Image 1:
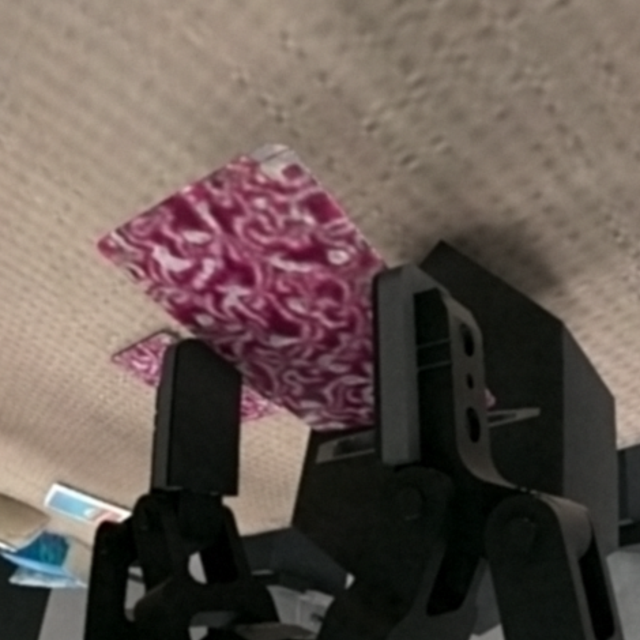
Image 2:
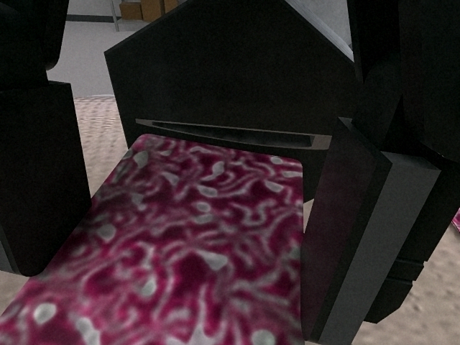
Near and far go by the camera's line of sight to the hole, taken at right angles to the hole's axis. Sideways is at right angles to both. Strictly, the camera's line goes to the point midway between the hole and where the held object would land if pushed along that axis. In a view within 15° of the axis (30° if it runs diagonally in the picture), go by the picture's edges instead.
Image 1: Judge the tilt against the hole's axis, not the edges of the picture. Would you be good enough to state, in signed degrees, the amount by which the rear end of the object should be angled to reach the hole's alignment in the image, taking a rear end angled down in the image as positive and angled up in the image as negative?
+5°
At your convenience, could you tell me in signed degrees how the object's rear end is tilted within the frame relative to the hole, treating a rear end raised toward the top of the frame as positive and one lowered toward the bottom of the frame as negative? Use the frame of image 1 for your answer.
+5°
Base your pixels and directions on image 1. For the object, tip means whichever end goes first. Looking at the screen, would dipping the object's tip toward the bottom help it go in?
No
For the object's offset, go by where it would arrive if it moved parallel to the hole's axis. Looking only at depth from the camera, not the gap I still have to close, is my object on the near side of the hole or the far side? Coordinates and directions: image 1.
It's on the near side.
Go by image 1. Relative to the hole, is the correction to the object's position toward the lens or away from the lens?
Away from the lens
